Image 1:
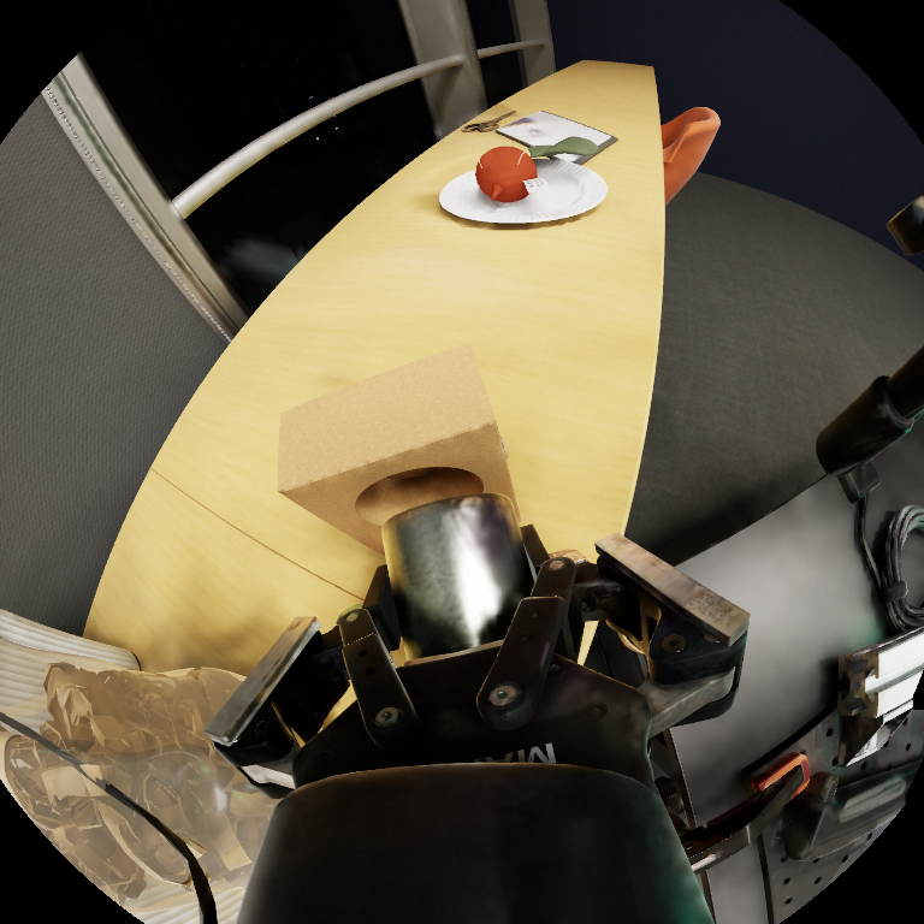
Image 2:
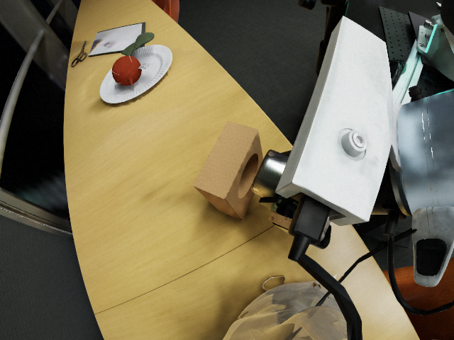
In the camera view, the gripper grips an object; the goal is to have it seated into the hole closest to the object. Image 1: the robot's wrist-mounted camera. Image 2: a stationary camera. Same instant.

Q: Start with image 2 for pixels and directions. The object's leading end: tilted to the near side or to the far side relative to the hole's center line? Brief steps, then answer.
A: If it were straight, the object would be seen about 77° from end-on
It's seen about 86° from end-on
Its rear end leans 86 - 77 = 9° to the far side, so its leading end points to the near side
Answer: Near side
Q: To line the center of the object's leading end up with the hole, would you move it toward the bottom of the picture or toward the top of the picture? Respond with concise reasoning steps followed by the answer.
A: Leading end at (260, 169), hole at (248, 176)
Gap along the axis ≈ 10.9 mm
Pushed straight in, it lands at (251, 166)
Its miss has a component of 9.8 px toward the top of the picture
Scale that way ≈ 0.8 px/mm
Offset = 9.8 / 0.8 = 12.2 mm
Answer: Down
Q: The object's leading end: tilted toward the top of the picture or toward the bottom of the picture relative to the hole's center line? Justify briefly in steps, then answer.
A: Leading end at (260, 169)
20 mm back along its center line: (274, 176)
If it were straight, that would be at (275, 175)
The difference has a component of 1.3 px toward the bottom of the picture
At about 0.82 px/mm, that's 1.3 / 0.82 = 1.6 mm
Its rear end leans asin(1.6 / 20) = 5° that way, so its leading end points toward the top of the picture
Answer: Up
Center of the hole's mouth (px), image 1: (420, 501)
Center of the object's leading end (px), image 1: (445, 512)
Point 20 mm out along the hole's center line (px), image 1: (428, 542)
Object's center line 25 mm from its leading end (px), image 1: (459, 569)
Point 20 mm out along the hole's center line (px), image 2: (263, 181)
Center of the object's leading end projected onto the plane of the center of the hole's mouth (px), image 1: (440, 490)
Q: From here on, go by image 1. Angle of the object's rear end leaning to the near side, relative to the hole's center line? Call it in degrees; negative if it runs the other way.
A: -11
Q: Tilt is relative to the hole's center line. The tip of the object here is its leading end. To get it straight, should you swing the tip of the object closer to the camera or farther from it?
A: farther
